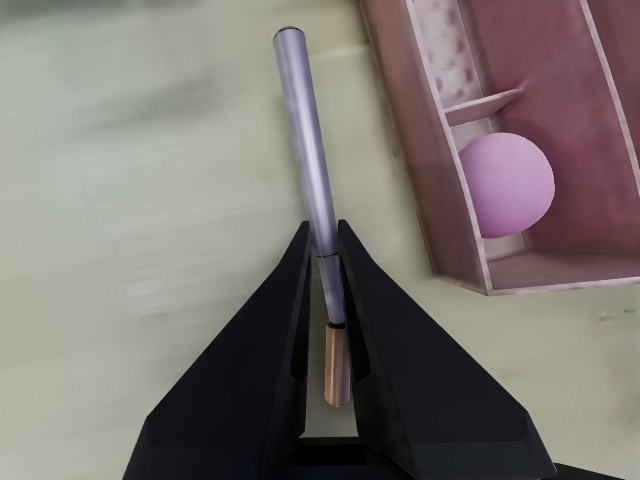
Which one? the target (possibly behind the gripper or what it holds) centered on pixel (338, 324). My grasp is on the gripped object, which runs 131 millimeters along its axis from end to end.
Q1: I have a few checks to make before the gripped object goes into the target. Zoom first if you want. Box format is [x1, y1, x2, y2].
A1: [290, 230, 400, 340]
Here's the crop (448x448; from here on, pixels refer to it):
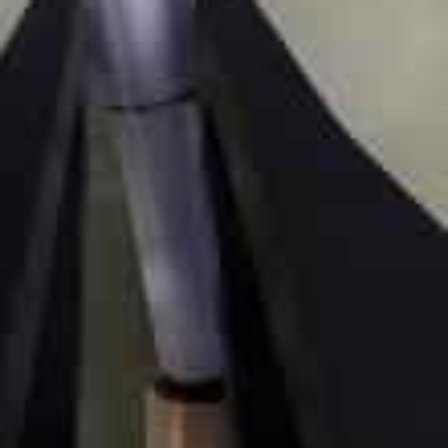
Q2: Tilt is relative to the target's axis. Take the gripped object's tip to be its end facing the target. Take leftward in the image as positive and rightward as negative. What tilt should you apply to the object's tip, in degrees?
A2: 10°
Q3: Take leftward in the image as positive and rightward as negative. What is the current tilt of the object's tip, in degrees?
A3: -10°
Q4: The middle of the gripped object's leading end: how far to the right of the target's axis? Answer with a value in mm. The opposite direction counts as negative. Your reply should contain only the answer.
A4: 0
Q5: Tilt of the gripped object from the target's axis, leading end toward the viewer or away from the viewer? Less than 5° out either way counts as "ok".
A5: away
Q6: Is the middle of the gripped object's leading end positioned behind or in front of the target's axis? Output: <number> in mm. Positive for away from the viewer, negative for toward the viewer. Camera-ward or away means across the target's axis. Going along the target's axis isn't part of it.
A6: +2
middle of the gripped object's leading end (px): (197, 359)
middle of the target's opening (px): (198, 386)
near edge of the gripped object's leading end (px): (199, 382)
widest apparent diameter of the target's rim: 87 px
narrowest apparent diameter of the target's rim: 34 px
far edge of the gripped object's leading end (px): (196, 338)
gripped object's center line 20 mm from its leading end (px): (172, 220)
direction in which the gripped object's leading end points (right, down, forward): [0.18, 0.96, 0.20]
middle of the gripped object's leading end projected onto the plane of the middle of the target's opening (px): (197, 381)
